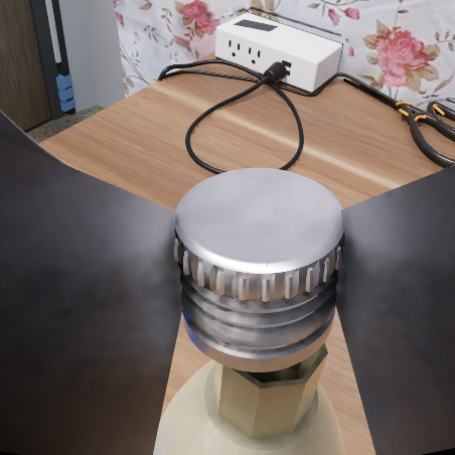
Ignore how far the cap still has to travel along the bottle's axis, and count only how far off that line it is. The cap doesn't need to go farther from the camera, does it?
Yes, it does.
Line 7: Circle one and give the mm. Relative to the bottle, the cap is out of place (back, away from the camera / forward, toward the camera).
Forward, toward the camera, 4.7 mm
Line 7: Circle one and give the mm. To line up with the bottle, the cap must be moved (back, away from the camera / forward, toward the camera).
Back, away from the camera, 4.7 mm
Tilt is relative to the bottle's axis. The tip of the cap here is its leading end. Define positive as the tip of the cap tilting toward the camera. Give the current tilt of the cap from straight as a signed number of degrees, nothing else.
3
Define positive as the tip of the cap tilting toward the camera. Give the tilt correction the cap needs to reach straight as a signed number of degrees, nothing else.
-3
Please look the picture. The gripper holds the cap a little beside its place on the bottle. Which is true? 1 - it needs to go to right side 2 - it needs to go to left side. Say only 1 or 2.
1
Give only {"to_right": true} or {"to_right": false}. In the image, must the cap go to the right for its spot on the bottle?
{"to_right": true}
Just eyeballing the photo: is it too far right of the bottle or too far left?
It's too far left.
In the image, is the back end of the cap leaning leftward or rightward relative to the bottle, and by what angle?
Leftward, 6°
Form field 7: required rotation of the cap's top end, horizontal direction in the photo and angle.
Right, 6°
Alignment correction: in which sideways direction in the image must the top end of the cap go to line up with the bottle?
Right
